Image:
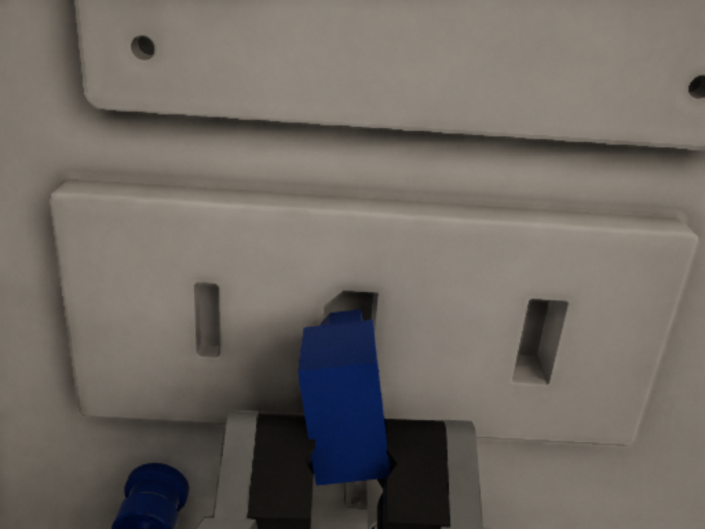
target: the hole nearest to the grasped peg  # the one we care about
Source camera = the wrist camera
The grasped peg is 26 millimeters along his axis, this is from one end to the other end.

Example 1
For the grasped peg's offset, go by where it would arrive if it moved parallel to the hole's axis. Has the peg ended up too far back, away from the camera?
Yes
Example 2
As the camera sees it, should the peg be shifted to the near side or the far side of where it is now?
the near side
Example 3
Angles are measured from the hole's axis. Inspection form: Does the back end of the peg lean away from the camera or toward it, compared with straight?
The back end leans 8° toward the camera.
